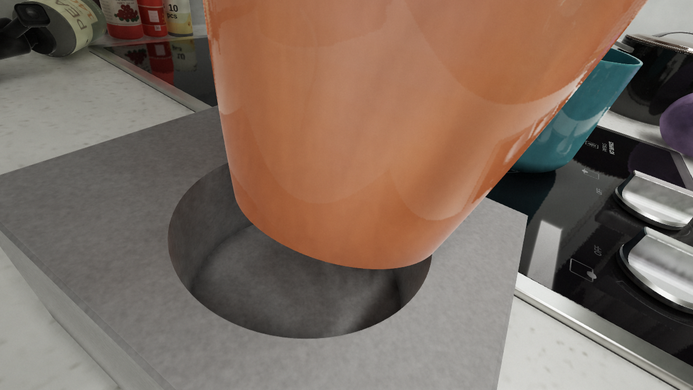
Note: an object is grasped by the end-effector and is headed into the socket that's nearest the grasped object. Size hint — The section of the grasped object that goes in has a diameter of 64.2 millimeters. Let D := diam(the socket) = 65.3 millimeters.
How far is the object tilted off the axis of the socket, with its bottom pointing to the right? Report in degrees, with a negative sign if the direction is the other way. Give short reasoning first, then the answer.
Bottom at [340, 201]
30 mm back along its center line: [376, 77]
If it were straight, that would be at [363, 80]
The difference has a component of 14.4 px to the right
At about 5.04 px/mm, that's 14.4 / 5.04 = 2.9 mm
Its back end leans asin(2.9 / 30) = 6° that way, so its bottom points to the left
Answer: -6
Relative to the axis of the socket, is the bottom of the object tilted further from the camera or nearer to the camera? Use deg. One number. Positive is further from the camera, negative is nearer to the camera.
-11
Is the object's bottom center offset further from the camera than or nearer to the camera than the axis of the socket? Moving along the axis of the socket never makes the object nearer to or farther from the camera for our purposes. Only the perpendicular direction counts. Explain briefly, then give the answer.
Bottom at [340, 201], socket at [309, 215]
Gap along the axis ≈ 7.3 mm
Pushed straight in, it lands at [336, 222]
Its miss has a component of 3.3 px nearer to the camera
Scale that way ≈ 2.62 px/mm
Offset = 3.3 / 2.62 = 1.3 mm
Answer: nearer
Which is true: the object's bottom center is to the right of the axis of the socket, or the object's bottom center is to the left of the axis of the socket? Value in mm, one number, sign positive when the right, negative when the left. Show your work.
Bottom at [340, 201], socket at [309, 215]
Gap along the axis ≈ 7.3 mm
Pushed straight in, it lands at [336, 222]
Its miss has a component of 28.2 px to the right
Scale that way ≈ 3.84 px/mm
Offset = 28.2 / 3.84 = 7.3 mm
Answer: 7.3
